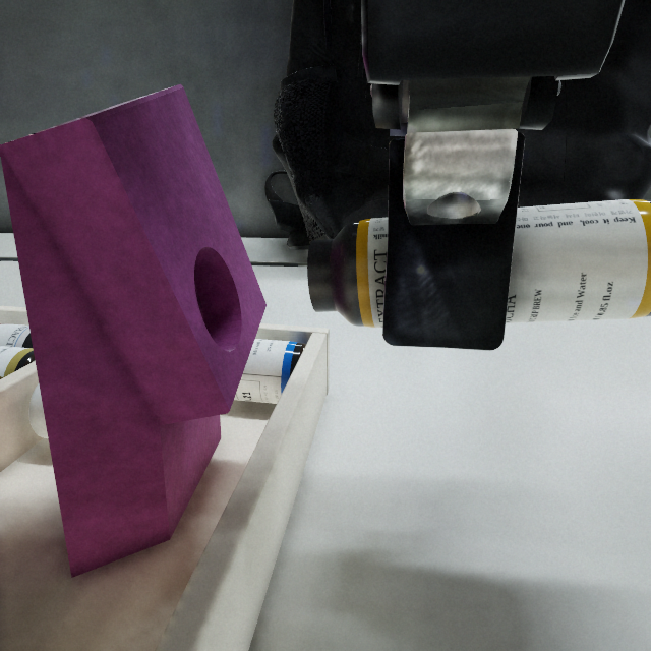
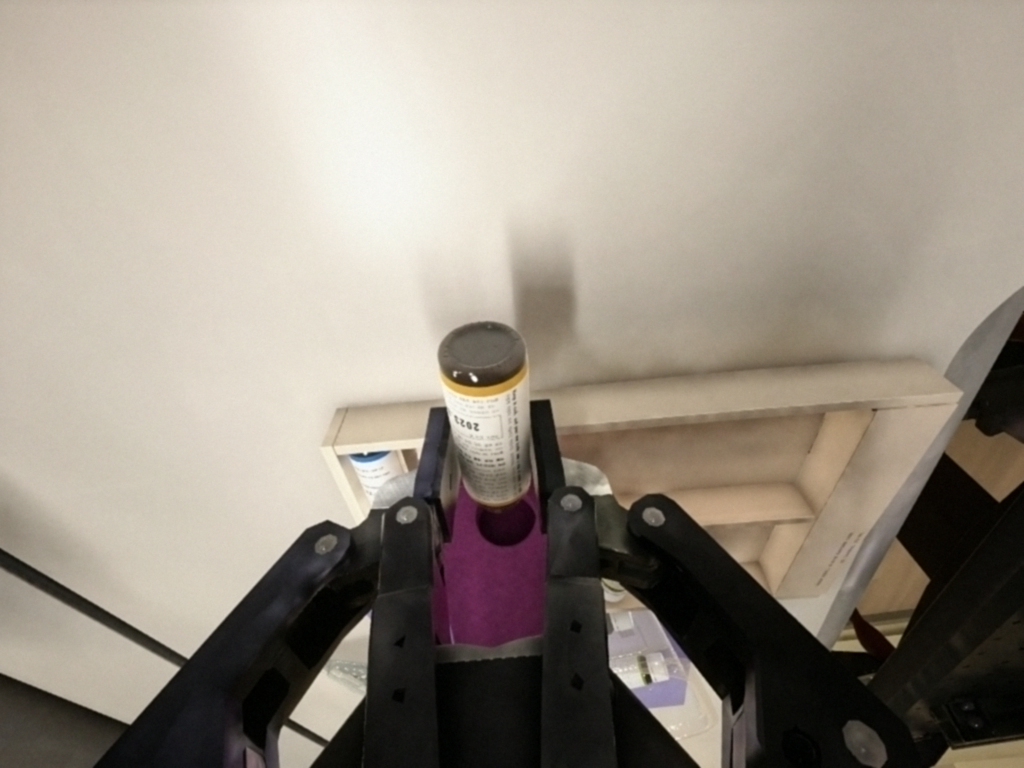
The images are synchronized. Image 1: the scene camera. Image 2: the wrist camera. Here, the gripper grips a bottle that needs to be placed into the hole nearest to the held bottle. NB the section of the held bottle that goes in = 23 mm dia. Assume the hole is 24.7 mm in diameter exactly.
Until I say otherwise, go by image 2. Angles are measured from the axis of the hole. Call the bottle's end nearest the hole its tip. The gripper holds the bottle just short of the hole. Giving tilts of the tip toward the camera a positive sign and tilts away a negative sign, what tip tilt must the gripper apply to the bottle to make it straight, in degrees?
-8°

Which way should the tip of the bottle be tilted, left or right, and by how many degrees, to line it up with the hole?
Right, 4 degrees
